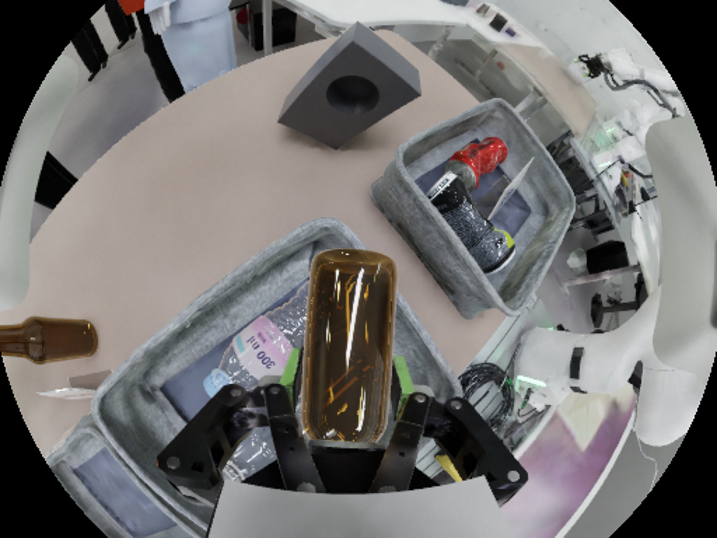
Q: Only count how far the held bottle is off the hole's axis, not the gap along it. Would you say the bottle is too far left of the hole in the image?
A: No
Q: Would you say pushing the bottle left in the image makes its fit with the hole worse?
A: No
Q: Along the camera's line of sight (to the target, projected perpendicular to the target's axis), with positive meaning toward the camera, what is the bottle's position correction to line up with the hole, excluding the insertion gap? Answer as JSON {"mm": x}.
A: {"mm": -26.1}
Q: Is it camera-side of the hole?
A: Yes.
